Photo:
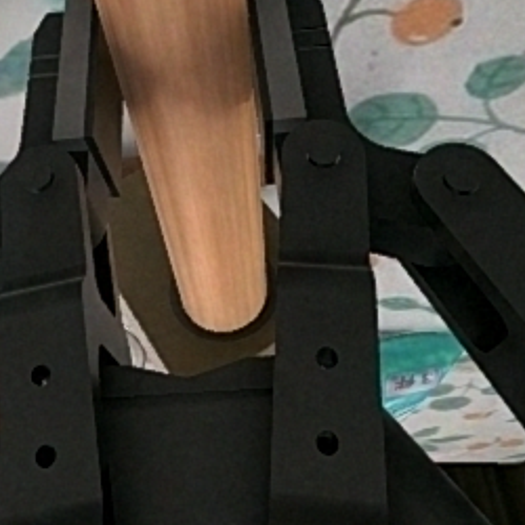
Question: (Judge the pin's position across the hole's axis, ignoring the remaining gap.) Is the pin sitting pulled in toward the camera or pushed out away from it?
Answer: Pulled in toward the camera, 2.7 mm.
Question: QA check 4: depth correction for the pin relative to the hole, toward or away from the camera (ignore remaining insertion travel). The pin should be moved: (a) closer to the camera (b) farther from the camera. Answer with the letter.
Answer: b
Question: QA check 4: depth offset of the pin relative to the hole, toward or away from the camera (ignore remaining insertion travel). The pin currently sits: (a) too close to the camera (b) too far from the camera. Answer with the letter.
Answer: a
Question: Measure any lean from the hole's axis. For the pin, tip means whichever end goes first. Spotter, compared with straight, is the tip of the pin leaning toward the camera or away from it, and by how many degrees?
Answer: Toward the camera, 1.6°
